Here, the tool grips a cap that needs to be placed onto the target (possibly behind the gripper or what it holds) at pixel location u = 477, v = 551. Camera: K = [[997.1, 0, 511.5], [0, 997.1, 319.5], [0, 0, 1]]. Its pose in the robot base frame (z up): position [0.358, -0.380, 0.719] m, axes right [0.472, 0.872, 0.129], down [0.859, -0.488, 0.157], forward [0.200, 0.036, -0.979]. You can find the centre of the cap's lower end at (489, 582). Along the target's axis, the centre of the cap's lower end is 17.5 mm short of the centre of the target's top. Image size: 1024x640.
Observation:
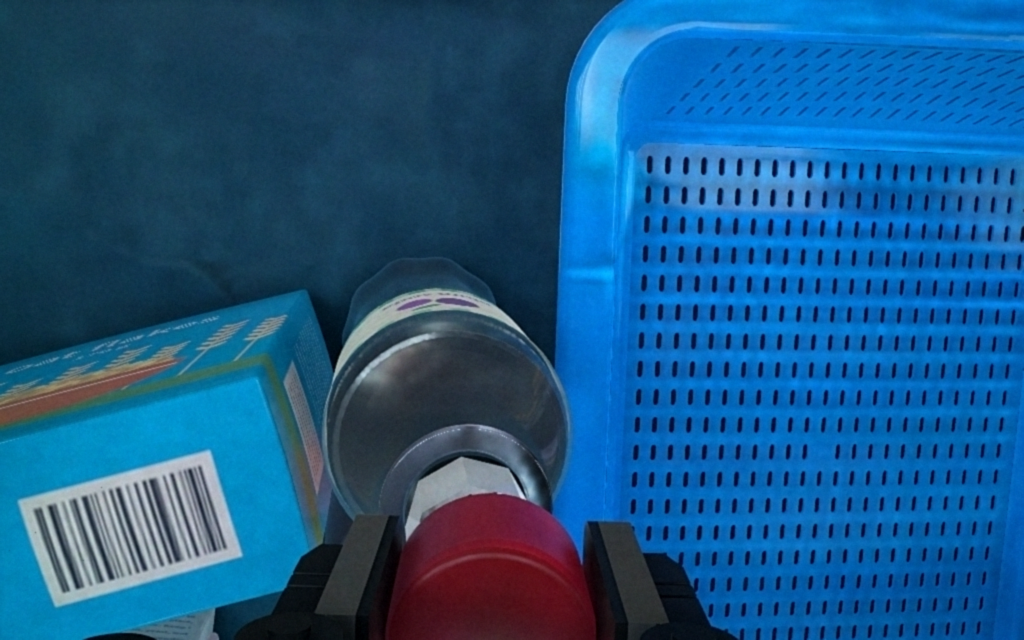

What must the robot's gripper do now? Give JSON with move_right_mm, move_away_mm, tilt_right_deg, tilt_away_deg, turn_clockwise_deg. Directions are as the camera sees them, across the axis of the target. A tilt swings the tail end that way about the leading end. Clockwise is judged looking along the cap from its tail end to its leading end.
{"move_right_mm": -0.8, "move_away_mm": 1.8, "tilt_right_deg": 5, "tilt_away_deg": 1, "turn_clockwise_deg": 0}
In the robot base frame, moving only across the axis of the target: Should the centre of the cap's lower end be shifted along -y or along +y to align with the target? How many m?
-y, 0.0012 m
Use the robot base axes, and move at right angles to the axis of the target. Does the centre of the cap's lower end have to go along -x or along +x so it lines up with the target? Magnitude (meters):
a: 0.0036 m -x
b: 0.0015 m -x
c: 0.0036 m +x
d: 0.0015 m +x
d
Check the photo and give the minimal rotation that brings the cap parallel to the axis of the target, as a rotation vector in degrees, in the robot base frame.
[-5, 2, 0]
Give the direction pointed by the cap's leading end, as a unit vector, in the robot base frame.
[0.04, 0.09, -1.00]
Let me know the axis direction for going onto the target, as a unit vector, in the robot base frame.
[0.00, 0.00, -1.00]
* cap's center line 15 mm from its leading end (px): (491, 626)
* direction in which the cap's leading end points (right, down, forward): [-0.03, -0.16, 0.99]
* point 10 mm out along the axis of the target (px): (482, 575)
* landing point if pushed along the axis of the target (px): (479, 541)
